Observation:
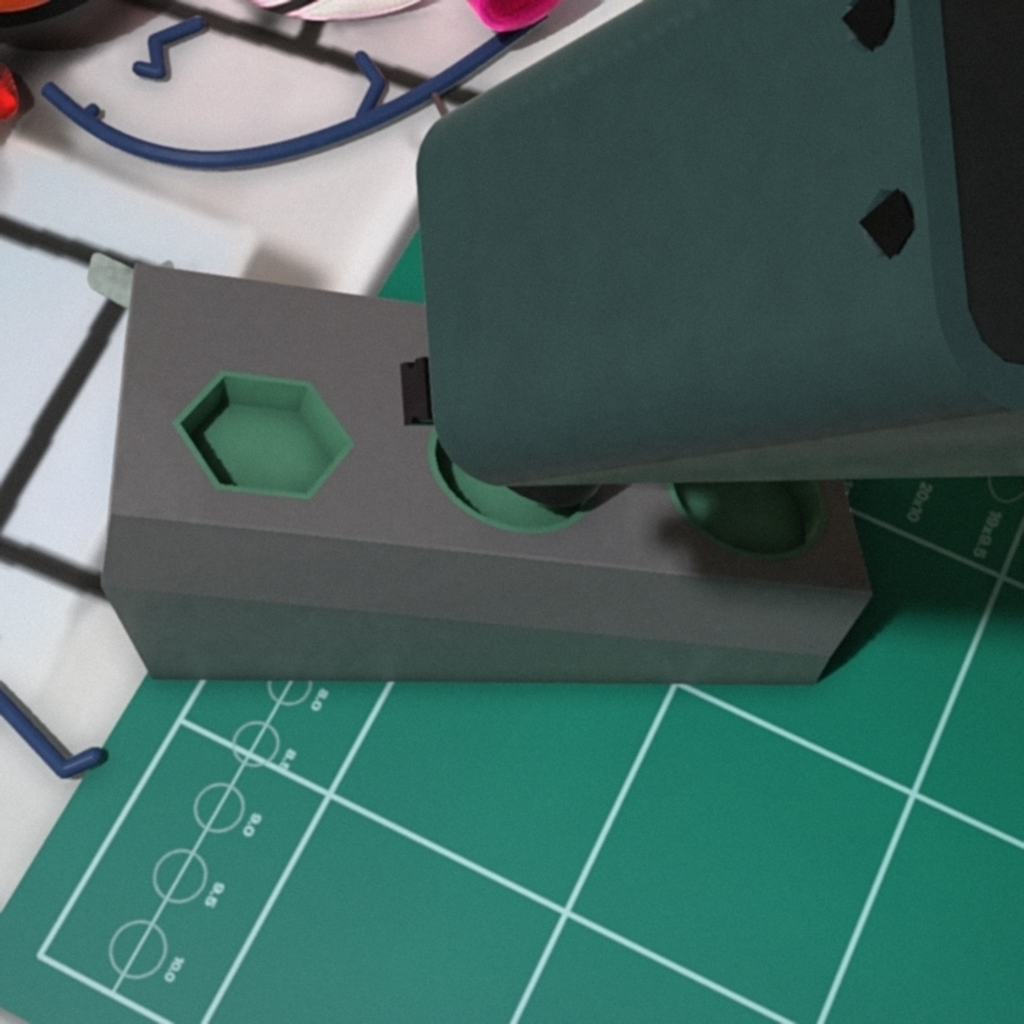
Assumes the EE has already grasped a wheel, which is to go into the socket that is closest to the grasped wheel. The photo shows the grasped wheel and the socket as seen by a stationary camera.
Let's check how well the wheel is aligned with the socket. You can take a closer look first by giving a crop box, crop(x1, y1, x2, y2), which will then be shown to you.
crop(370, 330, 660, 620)
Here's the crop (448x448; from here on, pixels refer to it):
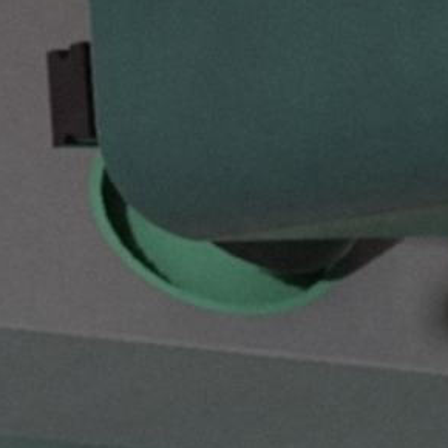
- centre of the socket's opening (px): (222, 206)
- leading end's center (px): (254, 199)
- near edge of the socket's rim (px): (187, 292)
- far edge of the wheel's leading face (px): (275, 141)
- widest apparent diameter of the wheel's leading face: 214 px
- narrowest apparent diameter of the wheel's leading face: 124 px
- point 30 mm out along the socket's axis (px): (295, 24)
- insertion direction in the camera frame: [-0.26, 0.63, 0.73]
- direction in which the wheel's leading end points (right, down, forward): [-0.40, 0.69, 0.60]
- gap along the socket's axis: 5 mm
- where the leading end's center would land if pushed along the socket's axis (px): (243, 225)

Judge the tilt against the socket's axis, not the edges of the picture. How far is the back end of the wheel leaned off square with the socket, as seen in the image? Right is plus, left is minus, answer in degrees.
6°

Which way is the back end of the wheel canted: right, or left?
It's canted right.

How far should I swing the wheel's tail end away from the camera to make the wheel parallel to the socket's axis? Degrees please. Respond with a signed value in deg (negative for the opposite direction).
-10

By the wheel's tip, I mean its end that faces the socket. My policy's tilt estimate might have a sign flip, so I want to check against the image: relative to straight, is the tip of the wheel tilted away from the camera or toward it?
The tip is tilted toward the camera.

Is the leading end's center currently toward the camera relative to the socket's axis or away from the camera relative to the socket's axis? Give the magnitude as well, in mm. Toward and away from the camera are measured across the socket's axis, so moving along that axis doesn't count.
toward, 2 mm

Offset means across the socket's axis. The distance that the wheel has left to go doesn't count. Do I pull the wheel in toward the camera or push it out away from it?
Push it out away from the camera, 2 mm.
